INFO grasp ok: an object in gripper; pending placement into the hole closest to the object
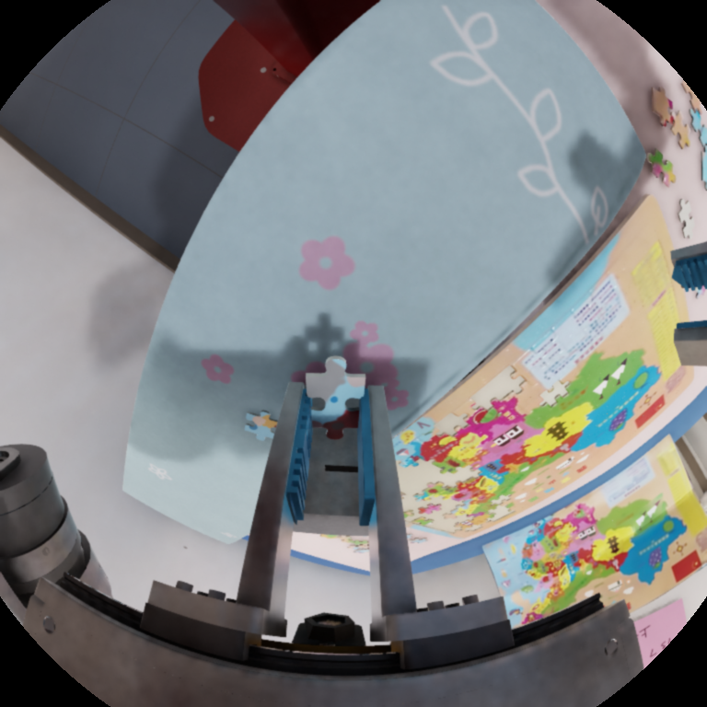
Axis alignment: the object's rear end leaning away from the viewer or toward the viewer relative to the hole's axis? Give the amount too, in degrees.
Away, 1 degree
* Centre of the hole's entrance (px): (348, 469)
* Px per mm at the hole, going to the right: 2.1
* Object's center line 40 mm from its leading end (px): (335, 361)
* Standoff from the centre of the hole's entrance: 22 mm
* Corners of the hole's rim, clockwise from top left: (324, 464), (371, 466), (371, 472), (324, 470)
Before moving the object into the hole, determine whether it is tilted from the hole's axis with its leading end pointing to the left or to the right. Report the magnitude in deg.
Left, 1 degree
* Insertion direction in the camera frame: [-0.04, 0.82, 0.58]
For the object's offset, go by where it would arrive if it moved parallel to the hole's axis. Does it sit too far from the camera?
Yes.
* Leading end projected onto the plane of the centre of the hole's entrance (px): (335, 466)
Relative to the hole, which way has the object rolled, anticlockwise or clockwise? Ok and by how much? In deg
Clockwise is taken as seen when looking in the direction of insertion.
Anticlockwise, 3 degrees
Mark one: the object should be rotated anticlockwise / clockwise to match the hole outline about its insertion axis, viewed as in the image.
clockwise
